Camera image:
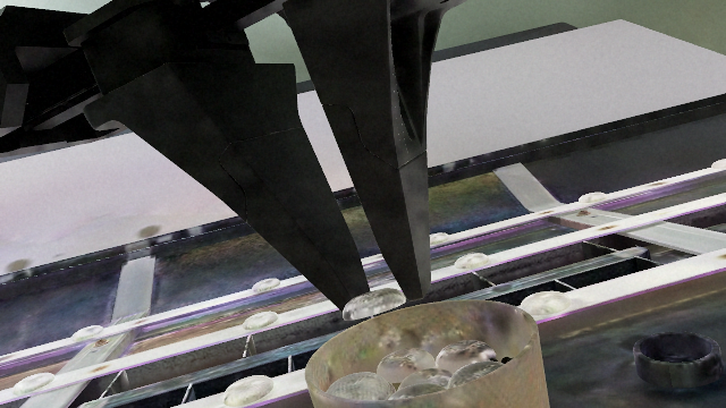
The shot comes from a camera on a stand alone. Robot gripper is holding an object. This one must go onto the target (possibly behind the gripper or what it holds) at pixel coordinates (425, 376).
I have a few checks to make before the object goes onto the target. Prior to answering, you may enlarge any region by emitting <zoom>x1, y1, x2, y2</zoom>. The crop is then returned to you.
<zoom>280, 228, 460, 408</zoom>
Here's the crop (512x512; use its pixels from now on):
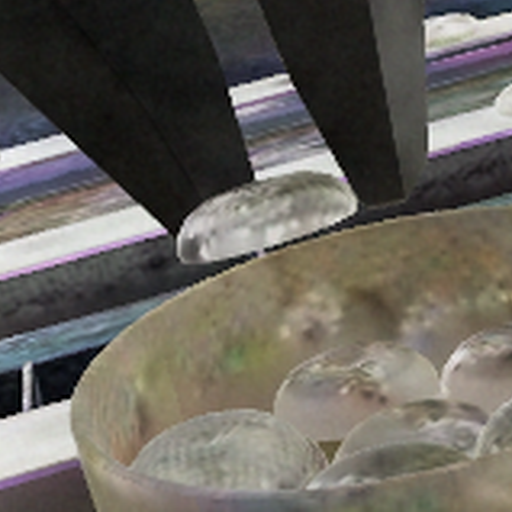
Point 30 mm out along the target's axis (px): (332, 79)

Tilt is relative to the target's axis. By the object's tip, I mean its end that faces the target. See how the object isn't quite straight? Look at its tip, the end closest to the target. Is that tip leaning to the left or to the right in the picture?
Right

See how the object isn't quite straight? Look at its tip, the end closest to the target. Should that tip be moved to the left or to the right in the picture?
Left
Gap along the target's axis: 17.9 mm
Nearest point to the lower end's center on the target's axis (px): (365, 220)
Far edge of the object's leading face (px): (271, 223)
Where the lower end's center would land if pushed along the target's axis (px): (318, 433)

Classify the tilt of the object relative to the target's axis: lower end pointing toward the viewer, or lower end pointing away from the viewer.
Toward

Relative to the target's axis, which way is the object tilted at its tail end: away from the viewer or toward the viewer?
Away
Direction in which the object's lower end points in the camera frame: [0.29, 0.95, -0.07]
